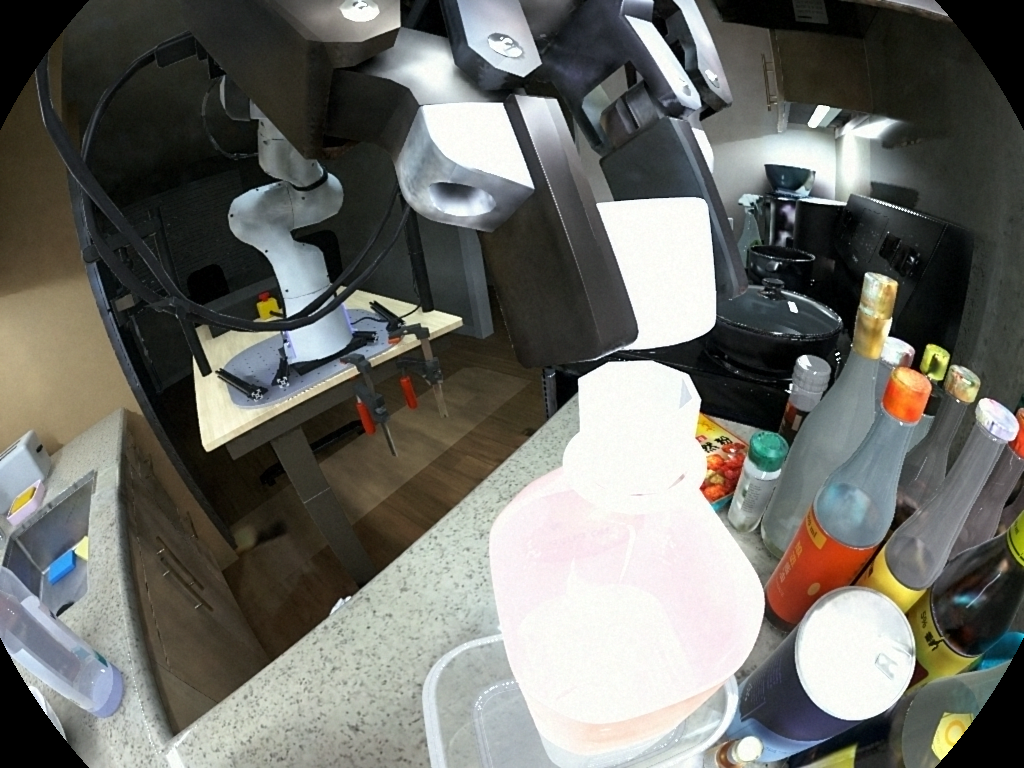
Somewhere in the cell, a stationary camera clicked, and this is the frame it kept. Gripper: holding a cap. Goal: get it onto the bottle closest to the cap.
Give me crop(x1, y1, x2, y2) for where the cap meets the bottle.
crop(400, 170, 790, 560)
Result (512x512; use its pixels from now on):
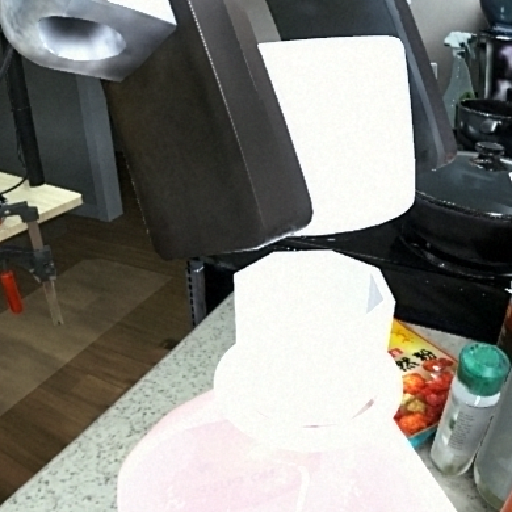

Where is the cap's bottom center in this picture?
[302, 199]

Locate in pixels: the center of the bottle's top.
[312, 287]

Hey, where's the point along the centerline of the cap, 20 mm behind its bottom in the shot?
[290, 57]

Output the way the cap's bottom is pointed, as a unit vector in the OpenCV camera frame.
[0.15, 0.90, 0.40]

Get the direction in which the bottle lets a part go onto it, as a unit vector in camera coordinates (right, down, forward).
[0.12, 0.86, 0.49]

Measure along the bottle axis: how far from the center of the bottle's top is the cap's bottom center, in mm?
14.0 mm

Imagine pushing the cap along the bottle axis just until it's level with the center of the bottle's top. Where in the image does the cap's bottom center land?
[301, 284]

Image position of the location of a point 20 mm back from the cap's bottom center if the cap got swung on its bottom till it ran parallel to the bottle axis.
[299, 57]

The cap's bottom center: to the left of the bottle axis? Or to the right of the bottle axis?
Left

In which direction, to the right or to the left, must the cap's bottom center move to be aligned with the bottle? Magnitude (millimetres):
Right, 1.7 mm

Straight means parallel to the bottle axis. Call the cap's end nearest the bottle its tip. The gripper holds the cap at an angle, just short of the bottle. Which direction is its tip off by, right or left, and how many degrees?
Right, 3 degrees

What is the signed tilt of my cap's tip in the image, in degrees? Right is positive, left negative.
3°
